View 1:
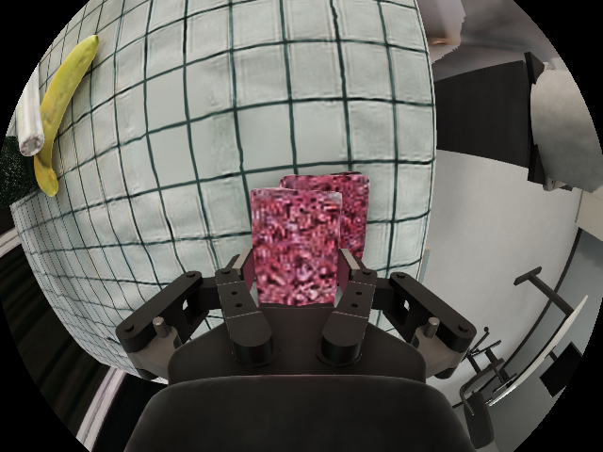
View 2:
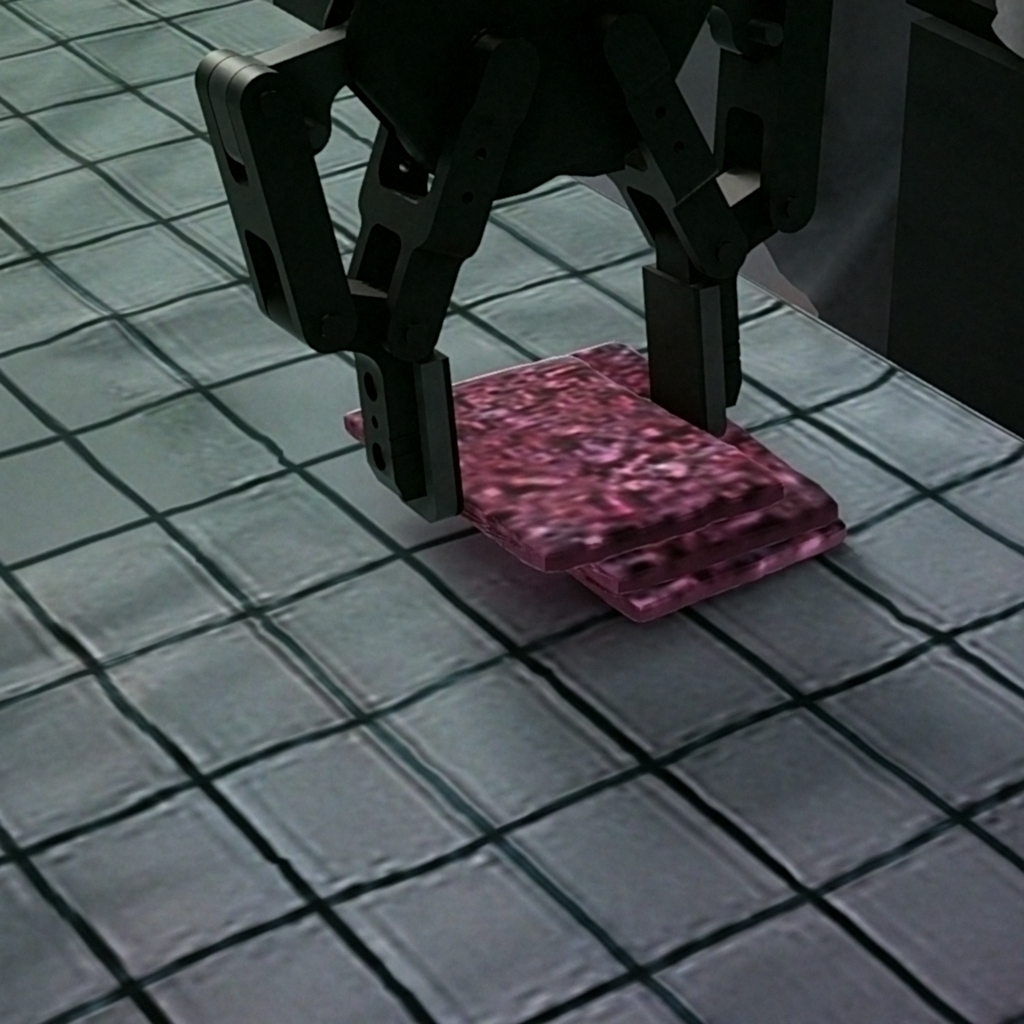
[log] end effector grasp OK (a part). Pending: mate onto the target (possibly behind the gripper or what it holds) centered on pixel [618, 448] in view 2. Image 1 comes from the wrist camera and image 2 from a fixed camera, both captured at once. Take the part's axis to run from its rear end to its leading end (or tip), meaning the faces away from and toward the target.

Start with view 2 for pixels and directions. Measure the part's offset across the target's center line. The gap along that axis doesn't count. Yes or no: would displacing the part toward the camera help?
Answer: No
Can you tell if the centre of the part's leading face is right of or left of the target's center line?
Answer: left
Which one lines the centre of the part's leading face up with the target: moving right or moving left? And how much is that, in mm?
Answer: 13.9 mm right
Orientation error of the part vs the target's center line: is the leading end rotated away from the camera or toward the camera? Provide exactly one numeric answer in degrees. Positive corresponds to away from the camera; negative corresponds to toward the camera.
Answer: -6.7
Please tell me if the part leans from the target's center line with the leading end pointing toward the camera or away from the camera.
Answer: toward
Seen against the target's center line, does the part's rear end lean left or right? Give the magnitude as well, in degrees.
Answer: 4.4° left
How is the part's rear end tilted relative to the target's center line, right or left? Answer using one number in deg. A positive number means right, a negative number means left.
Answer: -4.4
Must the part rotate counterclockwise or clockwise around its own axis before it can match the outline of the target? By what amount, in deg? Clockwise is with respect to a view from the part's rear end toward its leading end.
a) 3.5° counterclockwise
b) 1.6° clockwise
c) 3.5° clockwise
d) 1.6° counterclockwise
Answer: d
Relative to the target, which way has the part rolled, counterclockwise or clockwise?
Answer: clockwise
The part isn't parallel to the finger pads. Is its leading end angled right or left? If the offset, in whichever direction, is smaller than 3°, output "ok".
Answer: ok
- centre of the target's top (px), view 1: (326, 238)
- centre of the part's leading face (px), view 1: (295, 257)
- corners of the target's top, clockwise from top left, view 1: (281, 175), (371, 175), (359, 285), (288, 289)
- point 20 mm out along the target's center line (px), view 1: (330, 251)
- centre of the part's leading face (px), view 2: (556, 465)
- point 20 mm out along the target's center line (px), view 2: (619, 371)
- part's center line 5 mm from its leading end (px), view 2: (554, 445)
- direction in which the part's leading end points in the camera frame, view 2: [0.09, 0.91, 0.42]
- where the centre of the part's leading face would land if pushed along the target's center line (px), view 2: (556, 495)
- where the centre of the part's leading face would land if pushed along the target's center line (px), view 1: (295, 252)
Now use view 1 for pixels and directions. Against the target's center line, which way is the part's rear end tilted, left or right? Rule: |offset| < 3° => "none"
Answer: none
